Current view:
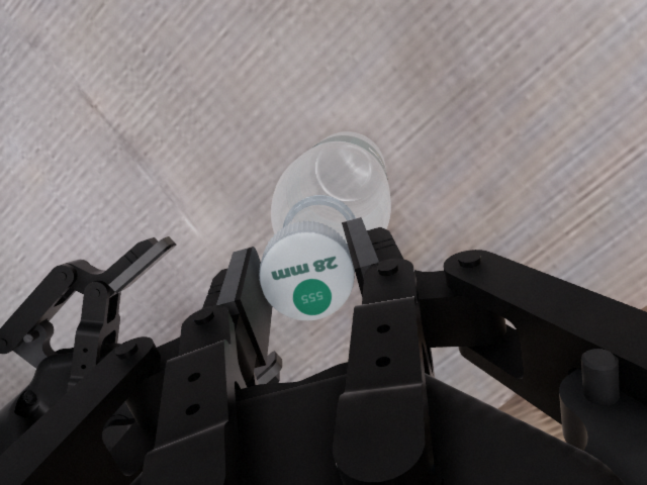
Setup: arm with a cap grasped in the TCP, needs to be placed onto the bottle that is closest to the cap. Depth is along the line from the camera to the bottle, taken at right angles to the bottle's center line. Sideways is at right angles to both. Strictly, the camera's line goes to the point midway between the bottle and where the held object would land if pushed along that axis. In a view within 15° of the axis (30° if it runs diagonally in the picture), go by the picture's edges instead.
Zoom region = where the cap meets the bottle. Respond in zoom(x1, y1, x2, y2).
zoom(200, 180, 360, 340)
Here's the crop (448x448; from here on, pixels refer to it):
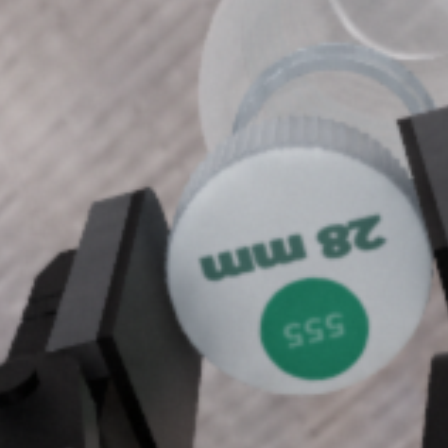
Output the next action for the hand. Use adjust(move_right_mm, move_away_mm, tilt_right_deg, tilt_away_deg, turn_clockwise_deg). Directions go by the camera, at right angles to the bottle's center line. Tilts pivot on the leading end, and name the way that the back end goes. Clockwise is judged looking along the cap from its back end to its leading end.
adjust(-0.4, -1.8, -6, 3, 0)
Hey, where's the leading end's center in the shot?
(301, 238)
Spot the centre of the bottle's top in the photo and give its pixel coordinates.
(325, 181)
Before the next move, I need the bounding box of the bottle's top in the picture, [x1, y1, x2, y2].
[231, 87, 419, 272]
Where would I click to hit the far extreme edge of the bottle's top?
(285, 263)
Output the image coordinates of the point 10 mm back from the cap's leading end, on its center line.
(299, 263)
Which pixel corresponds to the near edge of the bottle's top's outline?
(365, 96)
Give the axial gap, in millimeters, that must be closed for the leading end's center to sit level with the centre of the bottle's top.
20.7 mm
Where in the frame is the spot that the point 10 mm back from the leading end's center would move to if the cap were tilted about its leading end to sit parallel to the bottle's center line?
(289, 263)
